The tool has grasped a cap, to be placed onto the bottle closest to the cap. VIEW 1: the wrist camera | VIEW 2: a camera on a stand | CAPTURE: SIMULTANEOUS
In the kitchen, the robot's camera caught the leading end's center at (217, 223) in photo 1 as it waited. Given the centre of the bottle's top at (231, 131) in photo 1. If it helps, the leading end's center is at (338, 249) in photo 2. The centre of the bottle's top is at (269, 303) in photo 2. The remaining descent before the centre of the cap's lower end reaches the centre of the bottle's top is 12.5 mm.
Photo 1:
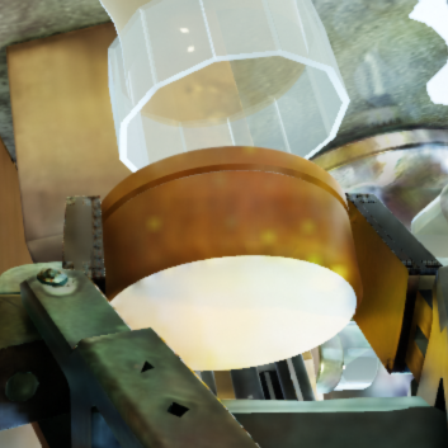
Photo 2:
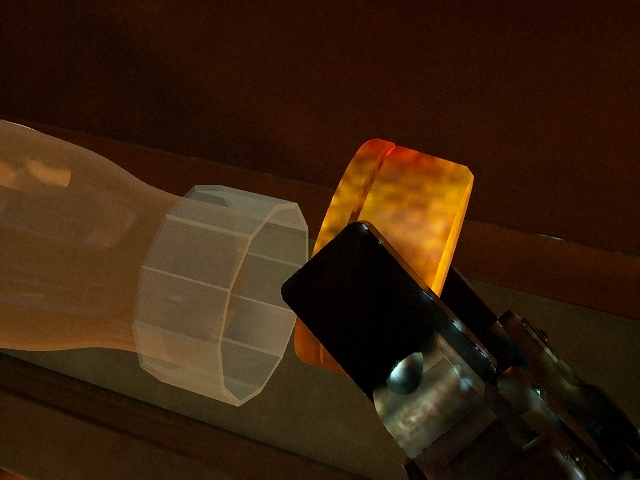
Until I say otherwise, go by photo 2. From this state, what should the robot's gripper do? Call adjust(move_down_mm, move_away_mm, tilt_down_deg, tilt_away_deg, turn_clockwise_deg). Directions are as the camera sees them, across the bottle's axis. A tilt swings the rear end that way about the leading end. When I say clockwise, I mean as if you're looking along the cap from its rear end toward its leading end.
adjust(15.8, -0.7, -4, -7, 0)
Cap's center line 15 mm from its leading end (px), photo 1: (224, 282)
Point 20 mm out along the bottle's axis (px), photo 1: (252, 214)
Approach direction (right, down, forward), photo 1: [-0.12, -0.86, 0.49]
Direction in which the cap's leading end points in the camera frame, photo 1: [-0.01, -0.82, 0.57]
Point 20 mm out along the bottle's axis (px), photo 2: (351, 326)
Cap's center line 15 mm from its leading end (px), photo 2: (401, 270)
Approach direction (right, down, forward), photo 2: [-0.92, -0.23, 0.31]
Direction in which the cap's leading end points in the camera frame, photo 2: [-0.93, -0.31, 0.20]
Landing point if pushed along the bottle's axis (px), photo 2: (288, 236)
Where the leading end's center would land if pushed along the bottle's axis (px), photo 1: (206, 175)
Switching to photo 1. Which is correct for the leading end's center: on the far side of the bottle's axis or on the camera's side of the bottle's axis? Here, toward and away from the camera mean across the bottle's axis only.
Far side
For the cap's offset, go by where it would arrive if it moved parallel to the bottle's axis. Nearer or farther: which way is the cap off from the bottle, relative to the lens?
Farther
